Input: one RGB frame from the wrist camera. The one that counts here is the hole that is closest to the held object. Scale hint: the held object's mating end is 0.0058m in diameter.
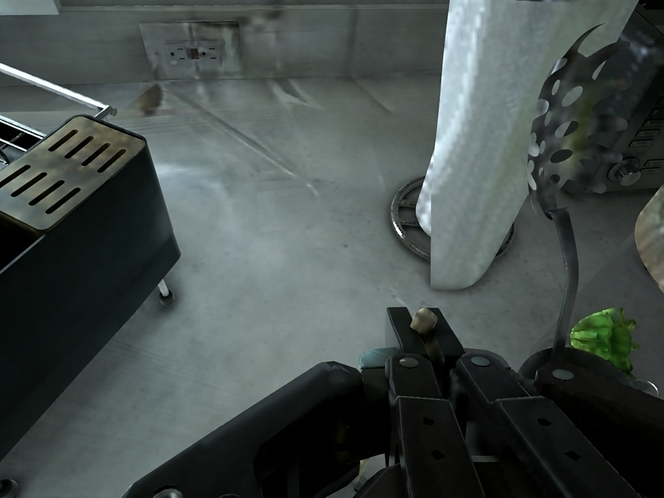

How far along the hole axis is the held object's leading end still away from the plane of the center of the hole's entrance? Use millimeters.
Can't tell exactly when looking along the axis: roughly 0 to 11 mm. A side view would settle it.
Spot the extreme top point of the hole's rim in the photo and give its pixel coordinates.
(357, 481)
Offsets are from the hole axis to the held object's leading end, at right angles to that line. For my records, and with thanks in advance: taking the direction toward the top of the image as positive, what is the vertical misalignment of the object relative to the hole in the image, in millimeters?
+4 mm
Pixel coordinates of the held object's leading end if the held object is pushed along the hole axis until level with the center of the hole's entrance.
(354, 480)
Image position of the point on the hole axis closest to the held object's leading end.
(358, 485)
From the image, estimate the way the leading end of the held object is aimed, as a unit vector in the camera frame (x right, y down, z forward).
[-0.05, 0.60, 0.80]
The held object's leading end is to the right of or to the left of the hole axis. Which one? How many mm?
left, 3 mm
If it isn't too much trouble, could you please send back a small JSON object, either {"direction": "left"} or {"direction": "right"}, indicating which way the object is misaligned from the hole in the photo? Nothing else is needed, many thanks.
{"direction": "left"}
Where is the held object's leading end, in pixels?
(354, 478)
